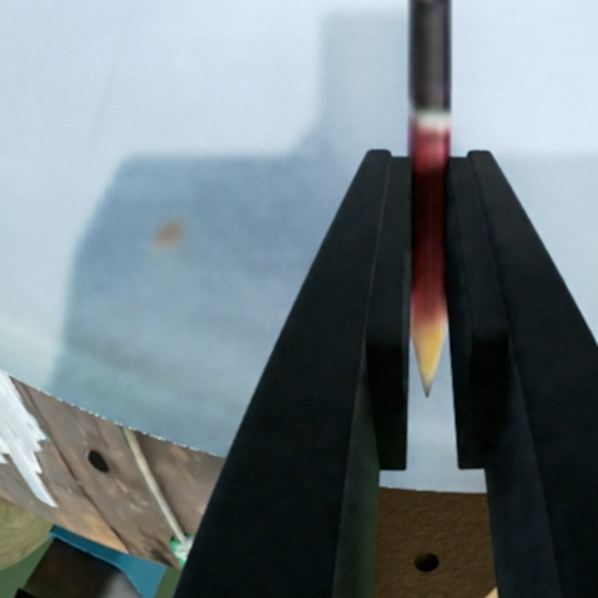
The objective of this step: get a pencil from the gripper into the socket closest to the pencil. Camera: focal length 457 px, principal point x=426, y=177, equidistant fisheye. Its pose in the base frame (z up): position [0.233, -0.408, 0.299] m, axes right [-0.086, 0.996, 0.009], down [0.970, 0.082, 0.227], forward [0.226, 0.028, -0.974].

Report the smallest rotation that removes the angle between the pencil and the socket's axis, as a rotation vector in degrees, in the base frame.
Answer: [-1, 6, 1]
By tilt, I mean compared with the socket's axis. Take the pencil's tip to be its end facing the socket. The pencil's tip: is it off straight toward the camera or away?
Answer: Toward, by 6°.
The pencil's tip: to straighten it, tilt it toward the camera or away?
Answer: Away, by 6°.
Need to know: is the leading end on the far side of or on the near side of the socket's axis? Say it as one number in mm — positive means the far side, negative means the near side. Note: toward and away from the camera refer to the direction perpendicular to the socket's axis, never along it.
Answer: 1.6
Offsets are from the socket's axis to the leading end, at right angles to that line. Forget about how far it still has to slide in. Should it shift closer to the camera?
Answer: Yes
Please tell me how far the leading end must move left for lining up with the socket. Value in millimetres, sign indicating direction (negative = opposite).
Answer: 0.3
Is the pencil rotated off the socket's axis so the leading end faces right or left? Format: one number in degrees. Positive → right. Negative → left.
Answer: -1
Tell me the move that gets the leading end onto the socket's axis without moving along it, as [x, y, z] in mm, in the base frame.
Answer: [0.0, -0.3, 1.6]
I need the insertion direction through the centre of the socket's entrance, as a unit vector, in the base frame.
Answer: [1.00, 0.09, 0.00]
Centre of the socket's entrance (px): x=426, y=562
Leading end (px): x=427, y=396
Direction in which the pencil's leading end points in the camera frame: [-0.01, 0.99, 0.13]
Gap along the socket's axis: 63.4 mm
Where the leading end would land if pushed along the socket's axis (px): x=427, y=557
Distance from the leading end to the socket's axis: 1.6 mm
